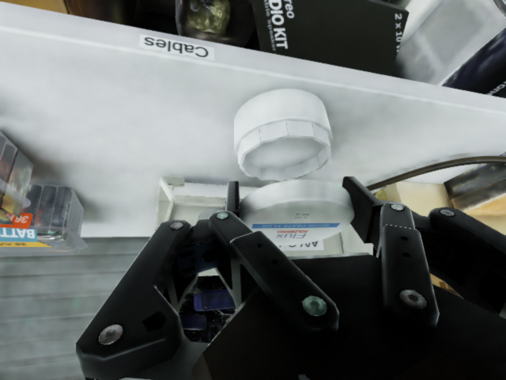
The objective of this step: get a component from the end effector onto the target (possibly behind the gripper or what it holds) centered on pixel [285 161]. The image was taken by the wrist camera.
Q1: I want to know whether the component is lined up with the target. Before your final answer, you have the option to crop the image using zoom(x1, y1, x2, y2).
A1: zoom(200, 70, 400, 270)
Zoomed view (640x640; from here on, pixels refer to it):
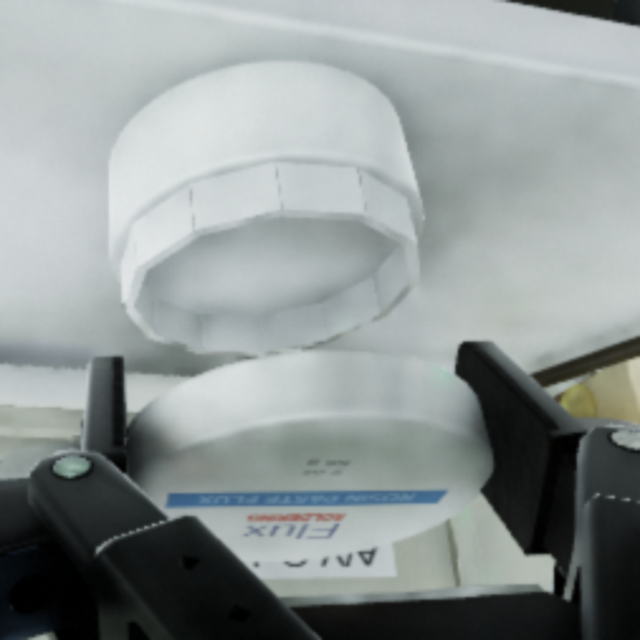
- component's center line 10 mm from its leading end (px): (303, 490)
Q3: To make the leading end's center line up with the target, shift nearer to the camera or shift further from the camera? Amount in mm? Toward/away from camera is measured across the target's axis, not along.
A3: nearer, 0.7 mm
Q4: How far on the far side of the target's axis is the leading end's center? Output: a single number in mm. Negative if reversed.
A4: 0.7
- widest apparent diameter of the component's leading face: 361 px
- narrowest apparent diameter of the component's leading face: 156 px
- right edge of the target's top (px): (423, 271)
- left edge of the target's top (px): (127, 316)
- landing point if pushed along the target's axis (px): (275, 295)
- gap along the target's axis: 29.5 mm
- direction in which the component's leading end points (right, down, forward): [-0.06, -0.86, 0.50]
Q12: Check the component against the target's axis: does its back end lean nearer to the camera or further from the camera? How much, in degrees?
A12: nearer, 7°
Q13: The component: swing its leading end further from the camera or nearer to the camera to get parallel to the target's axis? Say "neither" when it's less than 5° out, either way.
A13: nearer
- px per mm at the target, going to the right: 5.2
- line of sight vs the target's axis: 62°
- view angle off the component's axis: 64°
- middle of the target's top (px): (272, 294)
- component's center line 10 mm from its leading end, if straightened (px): (303, 492)
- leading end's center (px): (296, 439)
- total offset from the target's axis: 1.0 mm
